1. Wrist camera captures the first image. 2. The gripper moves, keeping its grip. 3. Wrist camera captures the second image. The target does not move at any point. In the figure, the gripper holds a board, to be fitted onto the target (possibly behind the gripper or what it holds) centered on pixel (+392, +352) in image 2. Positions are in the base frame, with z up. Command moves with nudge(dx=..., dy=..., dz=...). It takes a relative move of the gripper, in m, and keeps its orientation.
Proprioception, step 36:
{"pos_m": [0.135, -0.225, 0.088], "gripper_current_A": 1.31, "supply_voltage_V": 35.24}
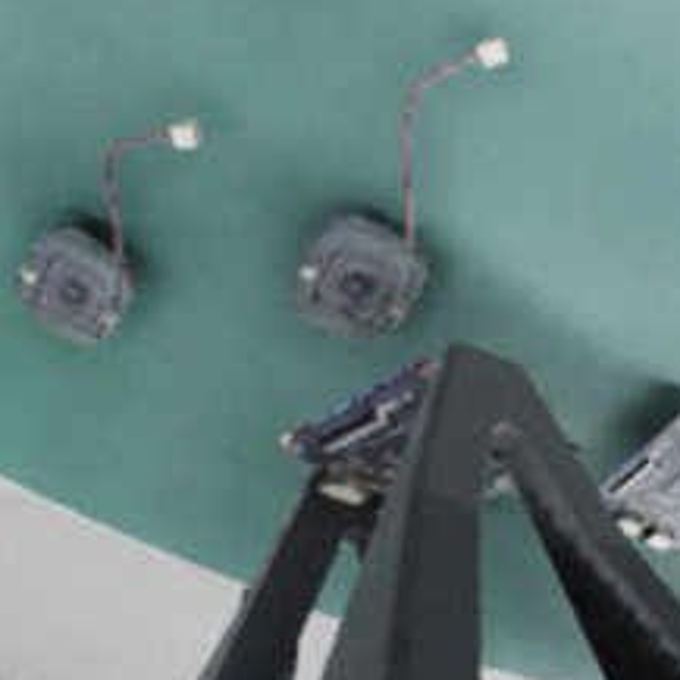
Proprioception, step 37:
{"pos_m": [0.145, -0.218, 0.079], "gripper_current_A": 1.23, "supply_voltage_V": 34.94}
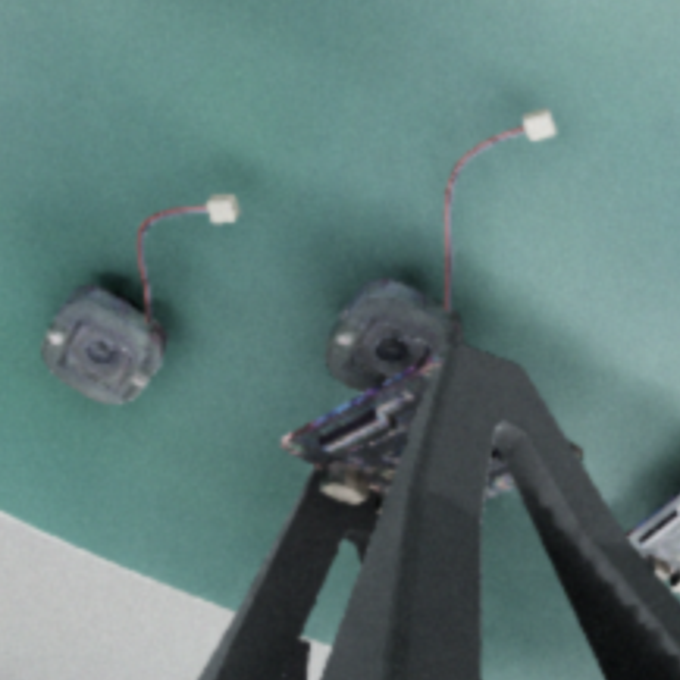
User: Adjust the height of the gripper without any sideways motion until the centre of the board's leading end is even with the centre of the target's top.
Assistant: nudge(dx=0.000, dy=0.000, dz=-0.027)

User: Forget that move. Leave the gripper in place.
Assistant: nudge(dx=0.000, dy=0.000, dz=0.000)

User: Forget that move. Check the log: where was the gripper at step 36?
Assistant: [0.135, -0.225, 0.088]

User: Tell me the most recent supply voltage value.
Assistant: 34.94 V
